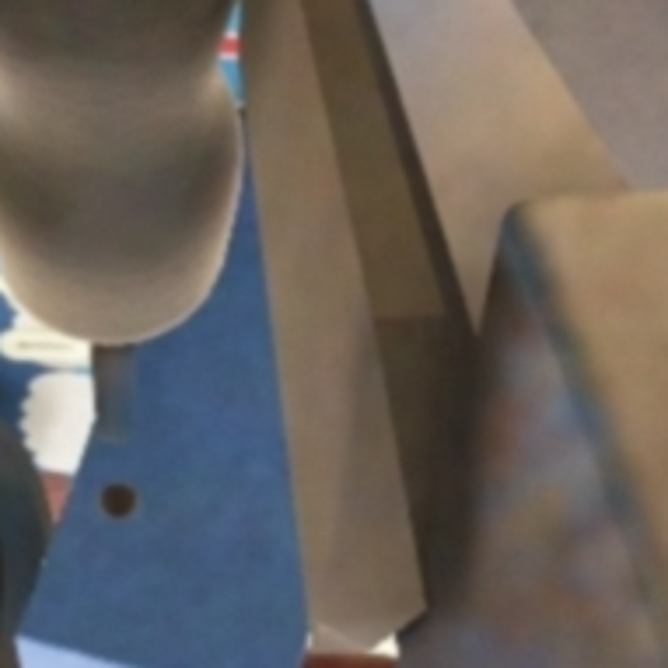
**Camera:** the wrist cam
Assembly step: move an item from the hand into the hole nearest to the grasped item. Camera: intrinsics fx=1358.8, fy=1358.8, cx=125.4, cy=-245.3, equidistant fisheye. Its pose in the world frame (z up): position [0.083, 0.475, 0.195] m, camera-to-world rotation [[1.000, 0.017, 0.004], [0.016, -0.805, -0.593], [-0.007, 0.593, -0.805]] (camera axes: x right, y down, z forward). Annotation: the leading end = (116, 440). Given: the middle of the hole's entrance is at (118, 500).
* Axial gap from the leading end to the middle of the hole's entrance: 25 mm
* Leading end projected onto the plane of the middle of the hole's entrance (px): (114, 510)
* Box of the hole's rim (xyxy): [100, 484, 137, 516]
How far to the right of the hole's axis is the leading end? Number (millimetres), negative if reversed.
-1
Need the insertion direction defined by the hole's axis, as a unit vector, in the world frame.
[0.00, -1.00, 0.00]
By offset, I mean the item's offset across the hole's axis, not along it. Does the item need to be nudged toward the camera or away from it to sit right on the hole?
Away from it
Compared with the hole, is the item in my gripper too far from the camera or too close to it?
It's too close to the camera.
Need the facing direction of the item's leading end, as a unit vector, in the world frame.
[0.01, -0.98, -0.21]
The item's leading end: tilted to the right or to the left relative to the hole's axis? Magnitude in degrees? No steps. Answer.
Right, 1 degree
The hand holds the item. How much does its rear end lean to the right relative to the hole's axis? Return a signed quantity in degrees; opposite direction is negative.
-1
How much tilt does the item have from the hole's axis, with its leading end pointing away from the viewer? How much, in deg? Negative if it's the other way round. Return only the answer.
+12
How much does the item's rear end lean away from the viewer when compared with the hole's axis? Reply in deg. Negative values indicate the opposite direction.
-12
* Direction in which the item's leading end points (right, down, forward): [0.00, 0.66, 0.75]
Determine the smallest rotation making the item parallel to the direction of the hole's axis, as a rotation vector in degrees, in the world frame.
[-12, 0, -1]
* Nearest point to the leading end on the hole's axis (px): (120, 430)
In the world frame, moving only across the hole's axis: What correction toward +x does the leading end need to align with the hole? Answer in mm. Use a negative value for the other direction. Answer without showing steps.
+1
